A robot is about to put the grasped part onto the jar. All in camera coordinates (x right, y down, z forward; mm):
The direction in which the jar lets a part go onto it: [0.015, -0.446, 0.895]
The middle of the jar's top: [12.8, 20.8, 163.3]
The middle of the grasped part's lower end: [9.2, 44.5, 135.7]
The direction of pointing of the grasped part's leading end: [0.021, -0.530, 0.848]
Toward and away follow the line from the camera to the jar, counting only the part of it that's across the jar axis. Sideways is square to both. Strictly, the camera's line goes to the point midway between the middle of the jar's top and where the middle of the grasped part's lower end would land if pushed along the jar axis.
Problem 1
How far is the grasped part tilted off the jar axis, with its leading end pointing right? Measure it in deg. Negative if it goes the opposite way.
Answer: 0.9
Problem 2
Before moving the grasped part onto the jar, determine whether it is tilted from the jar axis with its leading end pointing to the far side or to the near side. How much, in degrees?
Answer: near side, 5.5 deg
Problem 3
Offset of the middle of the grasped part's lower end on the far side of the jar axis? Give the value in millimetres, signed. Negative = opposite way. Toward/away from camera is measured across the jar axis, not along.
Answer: 9
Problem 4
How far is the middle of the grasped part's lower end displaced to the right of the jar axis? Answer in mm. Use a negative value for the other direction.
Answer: -4
